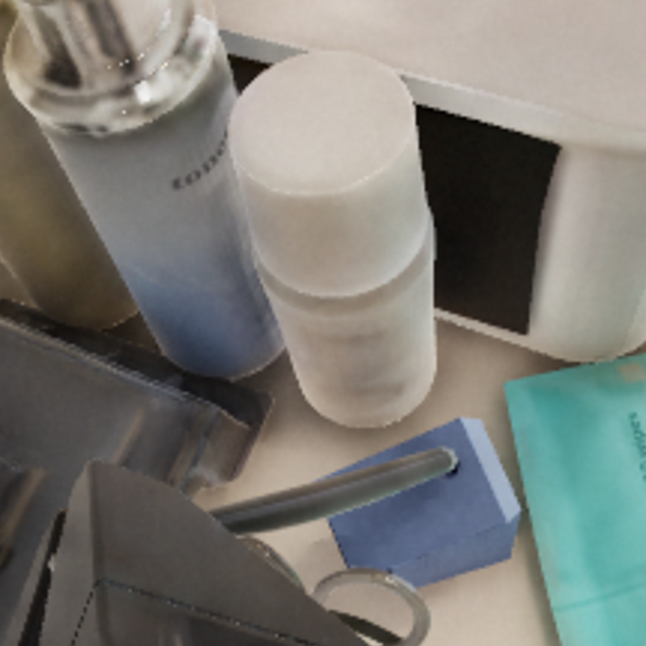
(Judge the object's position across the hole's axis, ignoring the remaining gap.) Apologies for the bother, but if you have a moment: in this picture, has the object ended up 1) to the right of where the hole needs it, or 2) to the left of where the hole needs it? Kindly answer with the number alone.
1
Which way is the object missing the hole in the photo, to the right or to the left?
It's missing it to the right.
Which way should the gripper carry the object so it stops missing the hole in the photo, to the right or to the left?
It should carry it to the left.
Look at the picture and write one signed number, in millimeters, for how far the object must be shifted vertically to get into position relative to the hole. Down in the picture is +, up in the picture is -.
+1.0 mm
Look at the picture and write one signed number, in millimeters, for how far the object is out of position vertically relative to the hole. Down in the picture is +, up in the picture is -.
-1.0 mm
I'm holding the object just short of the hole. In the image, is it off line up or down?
up
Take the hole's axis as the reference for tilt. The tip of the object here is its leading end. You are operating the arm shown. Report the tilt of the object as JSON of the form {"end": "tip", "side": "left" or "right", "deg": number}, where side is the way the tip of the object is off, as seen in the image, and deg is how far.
{"end": "tip", "side": "right", "deg": 11.1}
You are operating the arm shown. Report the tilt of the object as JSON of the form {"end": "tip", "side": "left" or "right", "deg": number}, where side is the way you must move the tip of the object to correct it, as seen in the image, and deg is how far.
{"end": "tip", "side": "left", "deg": 11.1}
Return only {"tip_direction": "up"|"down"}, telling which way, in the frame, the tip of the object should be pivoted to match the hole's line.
{"tip_direction": "down"}
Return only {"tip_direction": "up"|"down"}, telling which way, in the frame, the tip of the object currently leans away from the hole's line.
{"tip_direction": "up"}
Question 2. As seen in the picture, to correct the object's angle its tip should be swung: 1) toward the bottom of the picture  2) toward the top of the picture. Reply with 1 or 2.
1
